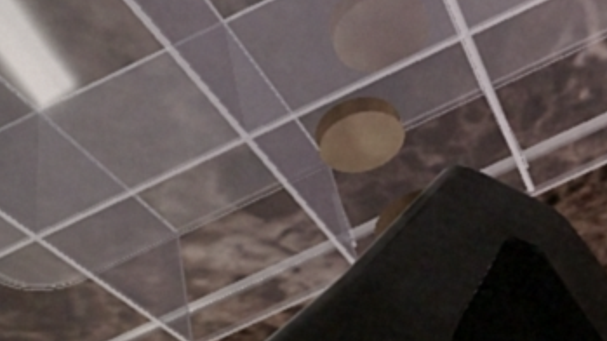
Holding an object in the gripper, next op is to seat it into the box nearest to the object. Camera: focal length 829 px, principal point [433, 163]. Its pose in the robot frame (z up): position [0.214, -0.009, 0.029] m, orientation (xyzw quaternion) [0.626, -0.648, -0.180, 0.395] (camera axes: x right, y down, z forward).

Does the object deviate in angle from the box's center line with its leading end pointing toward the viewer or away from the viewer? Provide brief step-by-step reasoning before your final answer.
If it were straight, the object would be seen about 54° from end-on
It's seen about 50° from end-on
Its rear end leans 54 - 50 = 4° toward the viewer, so its leading end points away from the viewer
Answer: away
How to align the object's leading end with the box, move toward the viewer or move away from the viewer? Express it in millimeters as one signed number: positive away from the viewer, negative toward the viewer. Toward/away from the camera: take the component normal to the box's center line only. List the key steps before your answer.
Leading end at [420, 214], box at [406, 168]
Gap along the axis ≈ 2.5 mm
Pushed straight in, it lands at [414, 198]
Its miss has a component of 30.7 px away from the viewer
Scale that way ≈ 5.12 px/mm
Offset = 30.7 / 5.12 = 6.0 mm
Answer: -6.0
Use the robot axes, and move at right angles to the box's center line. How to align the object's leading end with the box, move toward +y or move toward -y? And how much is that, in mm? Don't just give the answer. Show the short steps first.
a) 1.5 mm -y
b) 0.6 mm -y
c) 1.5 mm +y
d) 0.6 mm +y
Move to the right ≈ 0.3 mm, along [0.29, -0.96, 0.00]
Move away from the viewer ≈ -6.0 mm, along [-0.96, -0.29, 0.00]
y: 0.3 × -0.96 + -6.0 × -0.29 = 1.5 mm
Answer: c
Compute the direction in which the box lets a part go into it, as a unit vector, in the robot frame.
[0.00, 0.00, -1.00]
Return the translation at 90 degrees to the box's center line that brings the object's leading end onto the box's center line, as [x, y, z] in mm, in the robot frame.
[5.8, 1.4, 0.0]
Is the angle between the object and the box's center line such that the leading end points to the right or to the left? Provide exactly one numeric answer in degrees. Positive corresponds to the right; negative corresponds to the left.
+1
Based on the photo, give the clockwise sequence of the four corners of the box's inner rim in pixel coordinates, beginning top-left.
[252, 138], [464, 39], [529, 192], [362, 268]
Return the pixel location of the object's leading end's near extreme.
[408, 183]
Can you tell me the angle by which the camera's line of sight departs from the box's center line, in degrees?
51
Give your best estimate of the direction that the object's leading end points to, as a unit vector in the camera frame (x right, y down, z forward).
[-0.26, -0.69, 0.68]
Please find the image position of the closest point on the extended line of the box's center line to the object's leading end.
[412, 184]
